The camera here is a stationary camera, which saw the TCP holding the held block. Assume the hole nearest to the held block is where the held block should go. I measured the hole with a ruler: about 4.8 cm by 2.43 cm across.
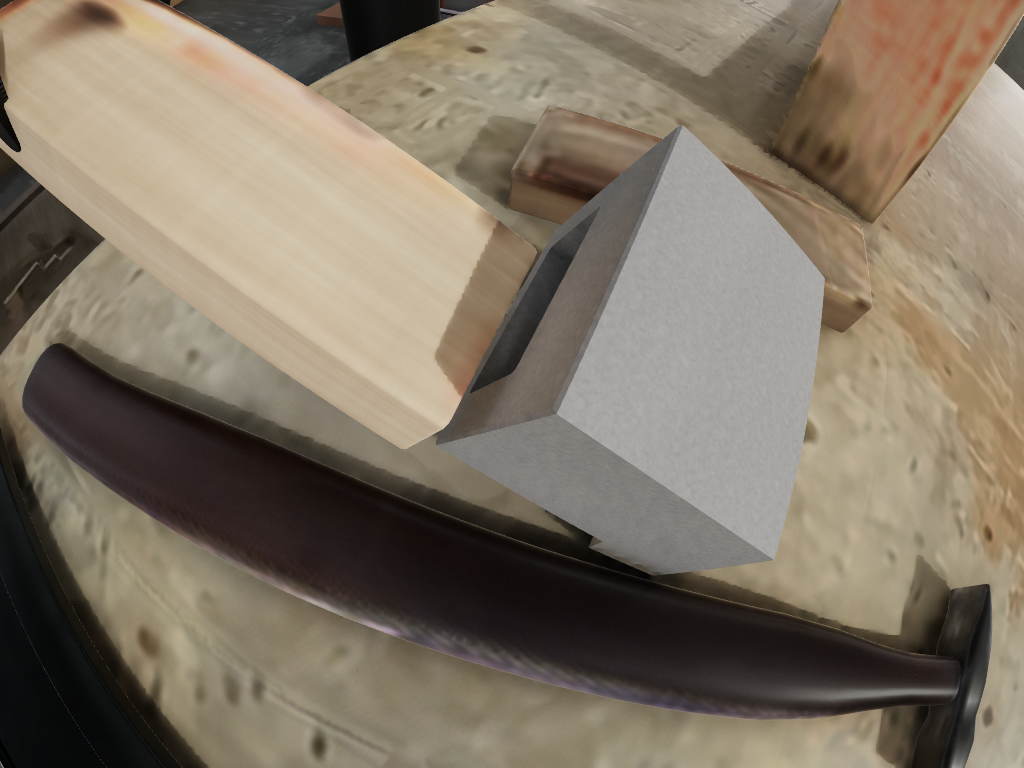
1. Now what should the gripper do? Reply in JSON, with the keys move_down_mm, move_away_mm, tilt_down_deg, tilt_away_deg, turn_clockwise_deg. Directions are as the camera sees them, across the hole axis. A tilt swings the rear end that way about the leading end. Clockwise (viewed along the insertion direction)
{"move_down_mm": -16.9, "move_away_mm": 7.2, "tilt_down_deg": 1, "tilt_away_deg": 2, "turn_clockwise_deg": 9}
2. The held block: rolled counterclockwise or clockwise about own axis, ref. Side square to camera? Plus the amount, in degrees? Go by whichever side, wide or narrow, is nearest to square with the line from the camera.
Counterclockwise, 33 deg
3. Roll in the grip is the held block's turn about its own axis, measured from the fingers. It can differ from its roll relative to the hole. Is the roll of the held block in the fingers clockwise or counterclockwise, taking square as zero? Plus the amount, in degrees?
Clockwise, 2 deg
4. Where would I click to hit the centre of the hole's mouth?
[536, 297]
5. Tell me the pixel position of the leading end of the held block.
[473, 348]
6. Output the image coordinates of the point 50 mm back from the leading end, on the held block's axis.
[279, 211]
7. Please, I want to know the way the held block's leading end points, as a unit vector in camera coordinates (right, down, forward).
[0.78, 0.55, 0.29]
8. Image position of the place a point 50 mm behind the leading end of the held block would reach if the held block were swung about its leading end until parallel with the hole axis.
[278, 216]
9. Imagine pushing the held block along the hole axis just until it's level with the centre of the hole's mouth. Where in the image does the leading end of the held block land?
[497, 364]
